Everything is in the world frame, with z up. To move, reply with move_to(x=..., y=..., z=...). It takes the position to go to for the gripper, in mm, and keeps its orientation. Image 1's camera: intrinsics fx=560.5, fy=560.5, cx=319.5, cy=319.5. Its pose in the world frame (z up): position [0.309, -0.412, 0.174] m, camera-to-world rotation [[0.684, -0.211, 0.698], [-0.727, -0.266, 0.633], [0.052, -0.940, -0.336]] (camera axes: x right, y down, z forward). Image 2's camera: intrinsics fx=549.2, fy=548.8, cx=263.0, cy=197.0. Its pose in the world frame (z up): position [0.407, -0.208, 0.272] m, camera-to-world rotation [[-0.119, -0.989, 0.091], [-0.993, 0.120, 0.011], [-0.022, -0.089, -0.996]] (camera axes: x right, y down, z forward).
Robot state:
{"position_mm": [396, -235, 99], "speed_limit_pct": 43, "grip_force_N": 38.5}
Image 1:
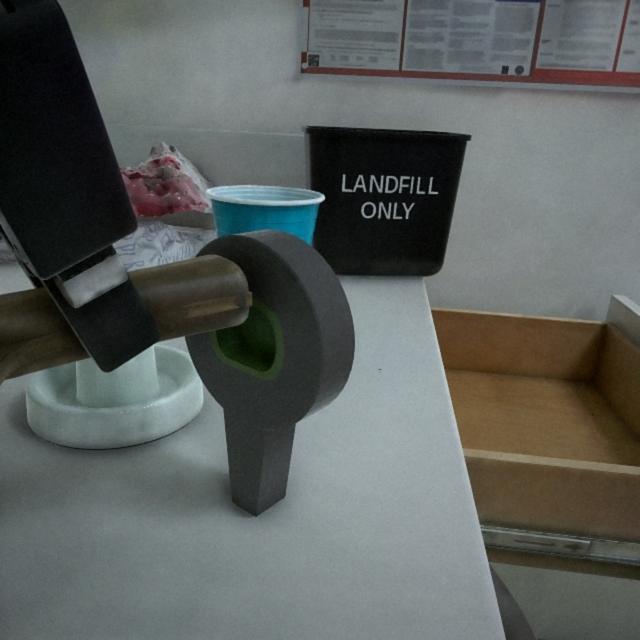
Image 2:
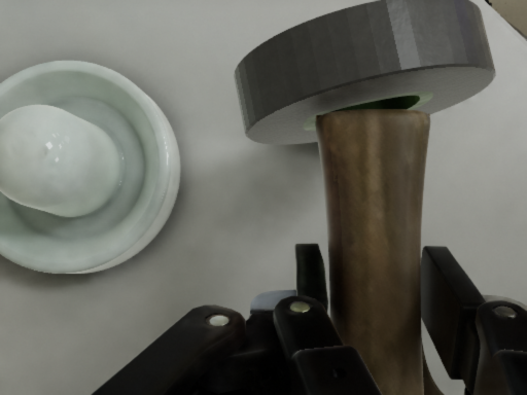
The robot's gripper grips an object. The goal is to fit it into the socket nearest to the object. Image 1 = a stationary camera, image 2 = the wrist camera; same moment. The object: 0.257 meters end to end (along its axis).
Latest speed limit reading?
43%

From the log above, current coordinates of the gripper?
[396, -235, 99]
